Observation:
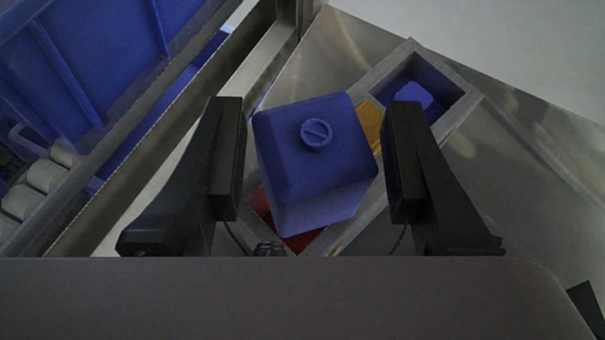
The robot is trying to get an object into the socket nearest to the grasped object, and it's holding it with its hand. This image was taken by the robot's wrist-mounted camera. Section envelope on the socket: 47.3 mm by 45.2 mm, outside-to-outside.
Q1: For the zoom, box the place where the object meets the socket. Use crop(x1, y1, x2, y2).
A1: crop(210, 100, 410, 300)
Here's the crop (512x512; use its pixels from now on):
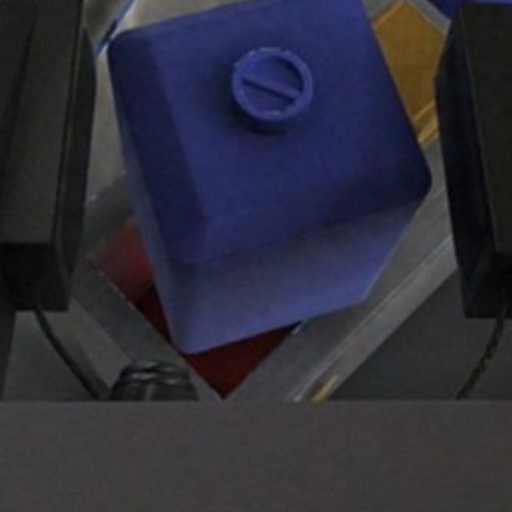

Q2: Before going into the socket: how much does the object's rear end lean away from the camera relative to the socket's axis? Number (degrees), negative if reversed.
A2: 0

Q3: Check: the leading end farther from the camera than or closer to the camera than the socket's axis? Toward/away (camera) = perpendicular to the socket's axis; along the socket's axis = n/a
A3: Farther

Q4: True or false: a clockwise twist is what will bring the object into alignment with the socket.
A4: False

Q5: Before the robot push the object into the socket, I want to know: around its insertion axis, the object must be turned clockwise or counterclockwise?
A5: Counterclockwise

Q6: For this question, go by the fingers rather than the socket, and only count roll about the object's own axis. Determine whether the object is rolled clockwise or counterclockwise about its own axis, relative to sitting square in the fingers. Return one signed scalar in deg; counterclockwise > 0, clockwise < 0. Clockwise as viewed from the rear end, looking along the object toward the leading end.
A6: 18
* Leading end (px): [246, 238]
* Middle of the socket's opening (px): [228, 257]
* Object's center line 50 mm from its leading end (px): [260, 153]
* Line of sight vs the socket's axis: 16°
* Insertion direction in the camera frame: [-0.03, 0.35, 0.94]
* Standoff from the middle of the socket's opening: 10 mm
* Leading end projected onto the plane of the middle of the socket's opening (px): [245, 251]
